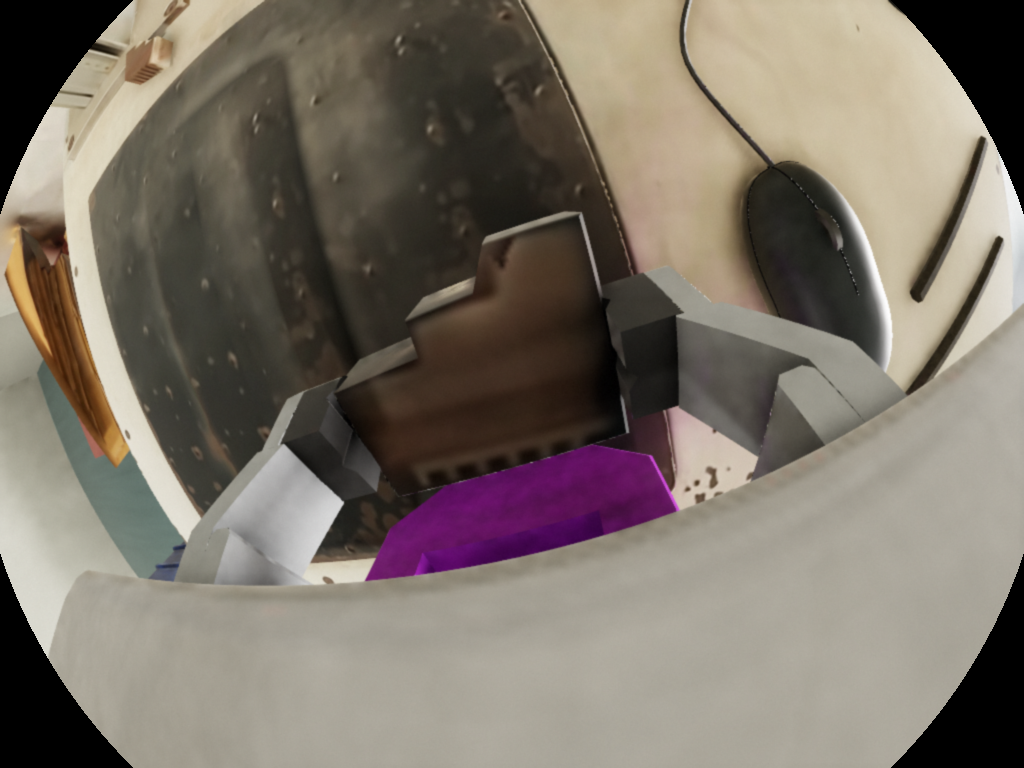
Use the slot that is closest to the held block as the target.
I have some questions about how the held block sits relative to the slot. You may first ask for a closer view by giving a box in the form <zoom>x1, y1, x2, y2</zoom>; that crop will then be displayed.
<zoom>350, 250, 850, 750</zoom>
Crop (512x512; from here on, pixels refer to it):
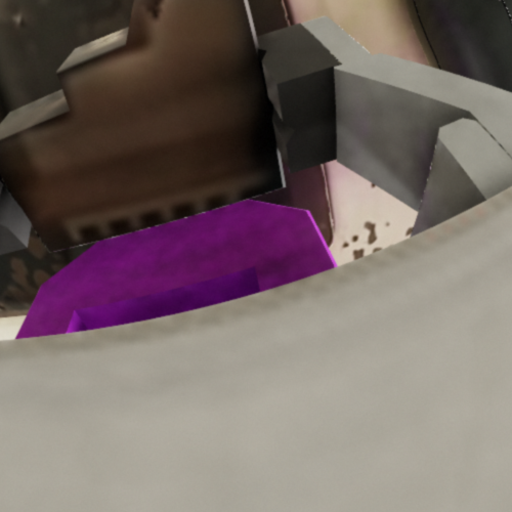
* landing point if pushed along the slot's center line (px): (203, 294)
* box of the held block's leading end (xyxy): [48, 148, 287, 255]
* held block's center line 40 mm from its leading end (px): (81, 12)
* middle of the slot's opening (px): (155, 316)
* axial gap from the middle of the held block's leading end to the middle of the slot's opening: 27 mm

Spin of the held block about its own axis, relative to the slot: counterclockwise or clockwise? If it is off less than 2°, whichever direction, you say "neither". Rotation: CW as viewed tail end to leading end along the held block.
counterclockwise
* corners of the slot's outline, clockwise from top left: (74, 310), (254, 266), (265, 316), (57, 356)

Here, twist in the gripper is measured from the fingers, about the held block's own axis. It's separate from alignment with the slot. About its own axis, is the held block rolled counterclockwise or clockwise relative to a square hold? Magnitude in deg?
0°
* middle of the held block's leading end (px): (160, 202)
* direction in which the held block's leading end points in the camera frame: [0.32, 0.84, 0.43]
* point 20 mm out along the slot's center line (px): (120, 253)
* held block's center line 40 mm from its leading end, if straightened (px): (79, 14)

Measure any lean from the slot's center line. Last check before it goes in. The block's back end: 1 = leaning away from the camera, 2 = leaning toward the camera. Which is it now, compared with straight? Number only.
2

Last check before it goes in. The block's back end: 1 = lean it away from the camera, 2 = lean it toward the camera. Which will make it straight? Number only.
1
